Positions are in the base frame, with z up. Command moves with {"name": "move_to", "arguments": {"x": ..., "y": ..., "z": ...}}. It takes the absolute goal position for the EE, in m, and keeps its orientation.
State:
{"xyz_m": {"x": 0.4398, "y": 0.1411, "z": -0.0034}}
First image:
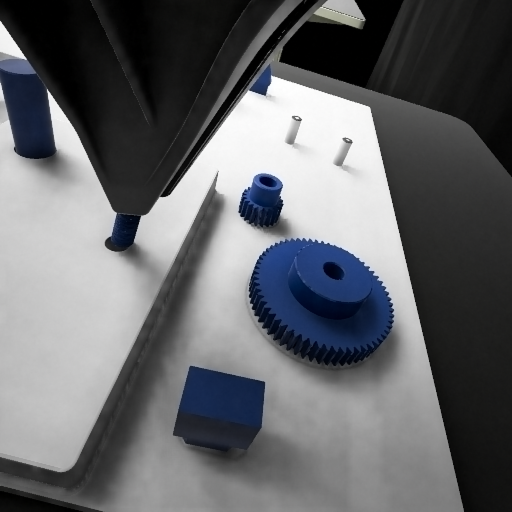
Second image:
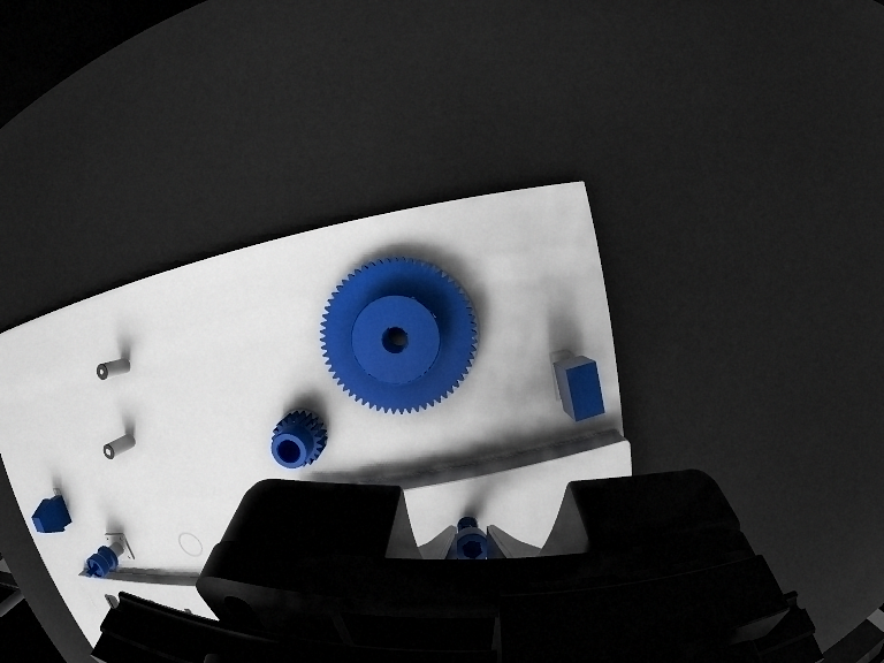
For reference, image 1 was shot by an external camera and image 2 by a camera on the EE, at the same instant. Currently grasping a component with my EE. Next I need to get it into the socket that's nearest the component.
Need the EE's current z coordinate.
-0.0034 m
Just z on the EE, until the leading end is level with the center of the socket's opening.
{"name": "move_to", "arguments": {"x": 0.4398, "y": 0.1411, "z": -0.0053}}
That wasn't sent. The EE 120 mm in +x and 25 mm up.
{"name": "move_to", "arguments": {"x": 0.5598, "y": 0.1411, "z": 0.0216}}
